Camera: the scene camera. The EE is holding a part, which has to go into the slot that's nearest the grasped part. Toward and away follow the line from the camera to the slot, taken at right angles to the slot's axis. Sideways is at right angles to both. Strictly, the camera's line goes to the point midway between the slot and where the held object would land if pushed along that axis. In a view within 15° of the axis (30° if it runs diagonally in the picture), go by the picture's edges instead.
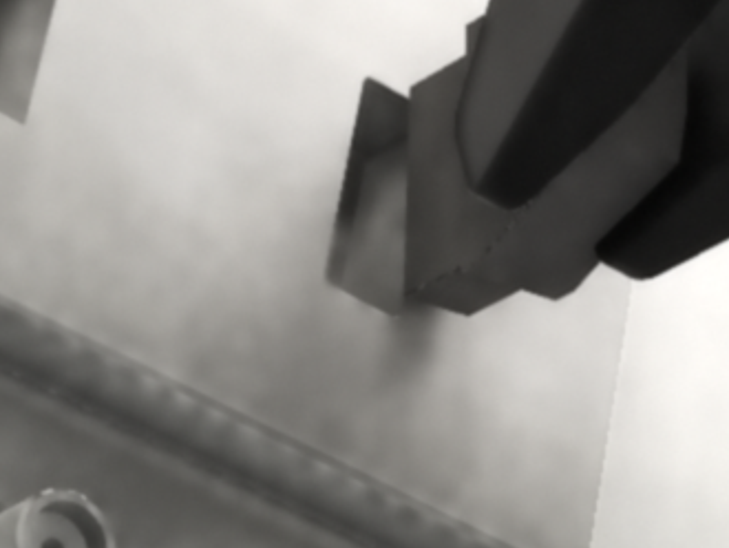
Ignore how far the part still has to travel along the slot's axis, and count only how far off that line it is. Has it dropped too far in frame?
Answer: Yes
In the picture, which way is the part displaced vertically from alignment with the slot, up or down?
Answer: Down
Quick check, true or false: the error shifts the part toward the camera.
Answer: False
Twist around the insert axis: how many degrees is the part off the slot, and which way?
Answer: 10°, counterclockwise
